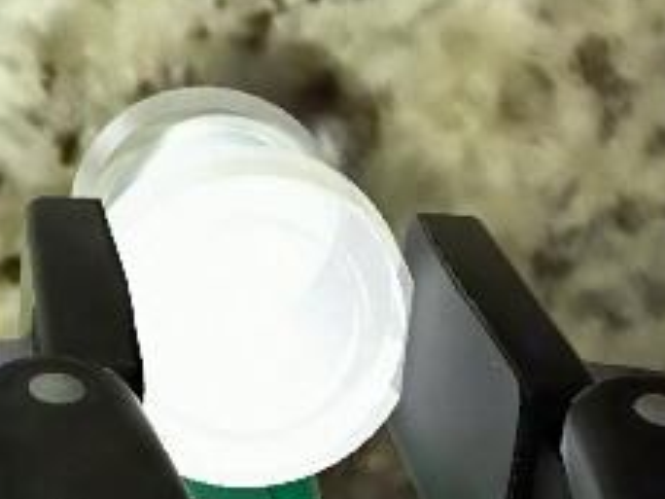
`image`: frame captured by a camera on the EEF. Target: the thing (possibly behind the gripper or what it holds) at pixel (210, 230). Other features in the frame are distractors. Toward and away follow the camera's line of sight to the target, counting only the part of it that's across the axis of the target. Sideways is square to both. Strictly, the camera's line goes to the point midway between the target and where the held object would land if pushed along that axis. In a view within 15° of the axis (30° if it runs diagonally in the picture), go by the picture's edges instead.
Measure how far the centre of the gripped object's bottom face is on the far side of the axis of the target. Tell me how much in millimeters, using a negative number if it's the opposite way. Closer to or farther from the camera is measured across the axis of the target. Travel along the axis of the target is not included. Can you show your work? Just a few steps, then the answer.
Leading end at [238, 304], target at [210, 230]
Gap along the axis ≈ 38.2 mm
Pushed straight on, it lands at [198, 197]
Its miss has a component of 35.7 px to the near side
Scale that way ≈ 8.18 px/mm
Offset = 35.7 / 8.18 = 4.4 mm
Answer: -4.4
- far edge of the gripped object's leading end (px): [291, 445]
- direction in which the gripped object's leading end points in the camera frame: [0.01, -0.28, 0.96]
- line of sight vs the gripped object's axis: 24 deg
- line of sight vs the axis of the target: 18 deg
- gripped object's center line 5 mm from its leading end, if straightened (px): [245, 321]
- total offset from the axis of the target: 4.4 mm
